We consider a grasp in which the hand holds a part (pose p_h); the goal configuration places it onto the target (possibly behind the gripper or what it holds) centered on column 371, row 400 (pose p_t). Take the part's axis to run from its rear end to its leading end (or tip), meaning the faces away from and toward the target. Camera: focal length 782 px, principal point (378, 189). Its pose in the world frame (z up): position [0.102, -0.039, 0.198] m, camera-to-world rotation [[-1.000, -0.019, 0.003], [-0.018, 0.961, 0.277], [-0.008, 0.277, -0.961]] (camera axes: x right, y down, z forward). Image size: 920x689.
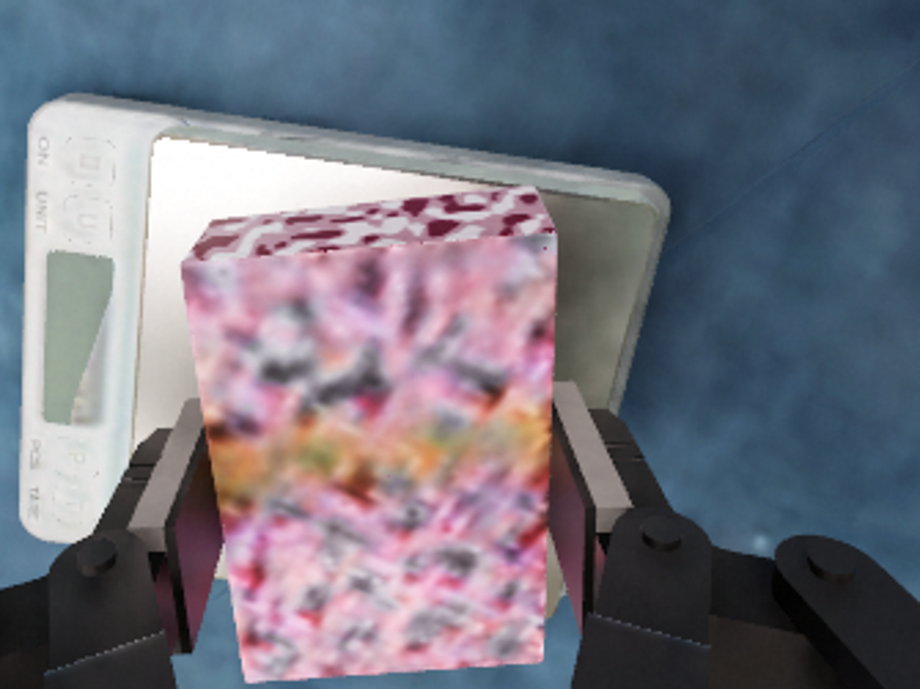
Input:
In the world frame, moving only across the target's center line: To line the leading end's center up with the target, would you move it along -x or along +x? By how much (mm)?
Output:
2.2 mm +x
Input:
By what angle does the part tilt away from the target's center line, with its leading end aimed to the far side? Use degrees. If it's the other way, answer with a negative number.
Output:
-6
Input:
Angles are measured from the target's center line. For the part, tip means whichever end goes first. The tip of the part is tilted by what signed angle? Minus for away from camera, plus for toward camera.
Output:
+6°
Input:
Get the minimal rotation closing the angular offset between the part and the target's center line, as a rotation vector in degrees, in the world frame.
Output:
[6, 1, 0]
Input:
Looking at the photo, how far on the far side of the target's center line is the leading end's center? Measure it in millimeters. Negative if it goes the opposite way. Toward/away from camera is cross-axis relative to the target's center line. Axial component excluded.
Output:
-4.1
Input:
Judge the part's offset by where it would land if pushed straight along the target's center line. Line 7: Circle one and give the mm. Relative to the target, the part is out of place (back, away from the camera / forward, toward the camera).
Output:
Forward, toward the camera, 4.1 mm
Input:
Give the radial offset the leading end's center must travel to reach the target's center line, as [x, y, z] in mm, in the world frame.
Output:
[2.2, 4.1, 0.0]
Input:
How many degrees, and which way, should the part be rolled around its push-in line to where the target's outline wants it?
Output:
12° clockwise.
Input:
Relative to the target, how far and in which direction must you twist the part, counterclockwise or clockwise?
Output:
Twist it 12° clockwise.
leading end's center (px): (382, 418)
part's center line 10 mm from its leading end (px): (383, 455)
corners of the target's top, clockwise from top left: (147, 128), (666, 203), (556, 625), (118, 569)
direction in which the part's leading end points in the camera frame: [-0.01, -0.38, 0.92]
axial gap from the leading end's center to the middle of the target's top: 13.1 mm
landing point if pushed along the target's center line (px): (382, 383)
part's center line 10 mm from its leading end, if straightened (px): (382, 449)
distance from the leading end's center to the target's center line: 4.7 mm
